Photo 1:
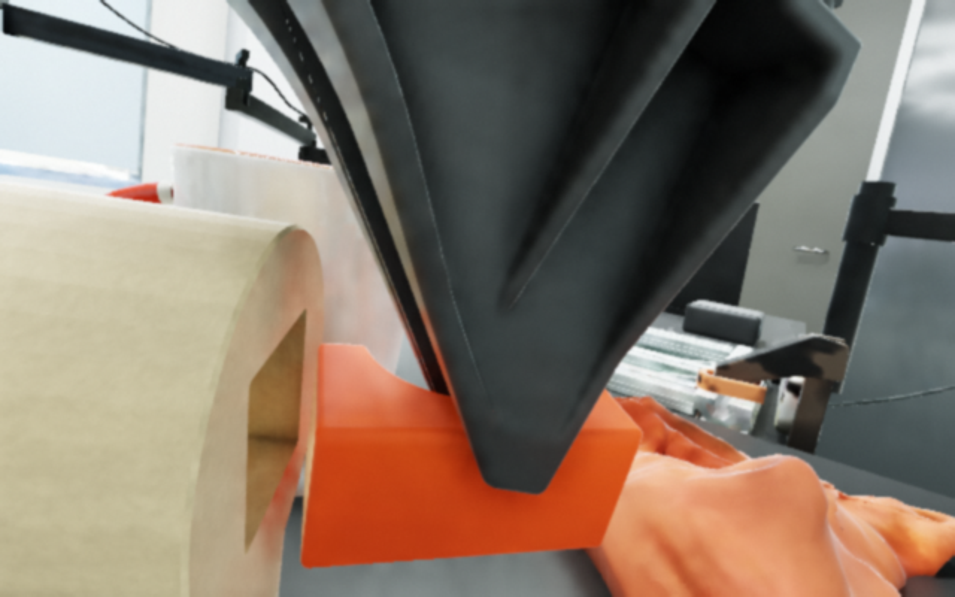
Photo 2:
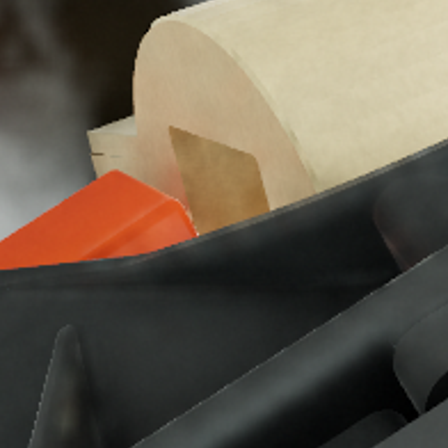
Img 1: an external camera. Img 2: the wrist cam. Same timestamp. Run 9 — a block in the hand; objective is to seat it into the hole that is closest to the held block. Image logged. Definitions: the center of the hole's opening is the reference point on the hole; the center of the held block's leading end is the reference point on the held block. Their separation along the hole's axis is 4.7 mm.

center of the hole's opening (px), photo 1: (279, 419)
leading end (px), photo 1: (309, 446)
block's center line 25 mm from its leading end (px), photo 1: (439, 446)
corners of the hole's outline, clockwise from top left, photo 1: (307, 306), (298, 441), (244, 558), (248, 384)
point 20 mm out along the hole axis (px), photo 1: (394, 431)
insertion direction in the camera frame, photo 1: [-0.98, -0.14, -0.11]
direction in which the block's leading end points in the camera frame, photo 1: [-0.94, -0.09, -0.32]
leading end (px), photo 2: (190, 259)
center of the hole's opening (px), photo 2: (233, 236)
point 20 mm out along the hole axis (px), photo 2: (109, 289)
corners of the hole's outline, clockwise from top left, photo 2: (166, 124), (256, 156), (309, 361), (215, 301)
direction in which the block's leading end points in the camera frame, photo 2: [0.79, -0.51, 0.33]
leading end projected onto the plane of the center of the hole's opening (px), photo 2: (217, 247)
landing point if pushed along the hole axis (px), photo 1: (283, 444)

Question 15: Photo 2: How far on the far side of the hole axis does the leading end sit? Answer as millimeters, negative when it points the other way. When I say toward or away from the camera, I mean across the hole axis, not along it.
+8.8

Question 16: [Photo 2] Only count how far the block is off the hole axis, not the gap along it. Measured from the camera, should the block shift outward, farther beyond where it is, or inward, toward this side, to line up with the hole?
Inward

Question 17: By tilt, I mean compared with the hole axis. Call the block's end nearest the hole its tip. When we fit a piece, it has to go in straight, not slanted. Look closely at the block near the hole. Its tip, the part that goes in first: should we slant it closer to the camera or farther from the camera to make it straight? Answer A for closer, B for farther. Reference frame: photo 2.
B

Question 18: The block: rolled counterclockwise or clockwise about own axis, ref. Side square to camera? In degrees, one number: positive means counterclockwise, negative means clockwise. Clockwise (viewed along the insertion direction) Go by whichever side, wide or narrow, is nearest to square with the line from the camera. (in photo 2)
-23

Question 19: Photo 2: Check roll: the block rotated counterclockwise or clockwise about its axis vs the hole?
counterclockwise

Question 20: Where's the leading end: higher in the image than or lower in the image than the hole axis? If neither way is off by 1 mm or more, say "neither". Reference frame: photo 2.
neither

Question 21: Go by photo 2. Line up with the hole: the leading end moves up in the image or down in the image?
up

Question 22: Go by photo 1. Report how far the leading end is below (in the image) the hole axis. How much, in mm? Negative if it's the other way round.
+4.2

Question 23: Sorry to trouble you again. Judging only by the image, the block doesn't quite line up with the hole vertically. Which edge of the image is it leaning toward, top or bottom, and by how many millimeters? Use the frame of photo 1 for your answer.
Bottom, 4.2 mm
